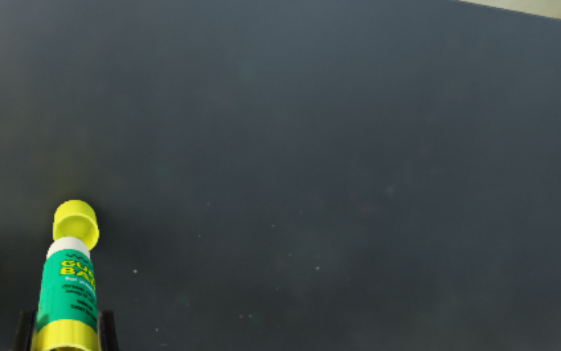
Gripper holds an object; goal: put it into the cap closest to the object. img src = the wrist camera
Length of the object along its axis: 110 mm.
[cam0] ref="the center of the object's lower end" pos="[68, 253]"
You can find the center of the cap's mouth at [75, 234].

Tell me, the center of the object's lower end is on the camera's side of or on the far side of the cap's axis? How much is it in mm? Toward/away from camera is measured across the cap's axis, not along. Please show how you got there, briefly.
Leading end at [68, 253], cap at [75, 234]
Gap along the axis ≈ 15.3 mm
Pushed straight in, it lands at [68, 243]
Its miss has a component of 9.2 px away from the camera
Scale that way ≈ 1.35 px/mm
Offset = 9.2 / 1.35 = 6.8 mm
So: 6.8 mm to the far side

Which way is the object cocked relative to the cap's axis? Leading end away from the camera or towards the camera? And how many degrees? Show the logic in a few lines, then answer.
Leading end at [68, 253]
50 mm back along its center line: [68, 294]
If it were straight, that would be at [69, 294]
The difference has a component of 0.3 px away from the camera
At about 1.6 px/mm, that's 0.3 / 1.6 = 0.2 mm
Its back end leans asin(0.2 / 50) = 0° that way
So: 0°

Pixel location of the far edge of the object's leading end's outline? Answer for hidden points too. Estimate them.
[69, 270]

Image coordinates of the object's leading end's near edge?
[68, 236]

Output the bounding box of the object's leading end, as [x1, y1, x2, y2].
[49, 236, 87, 270]
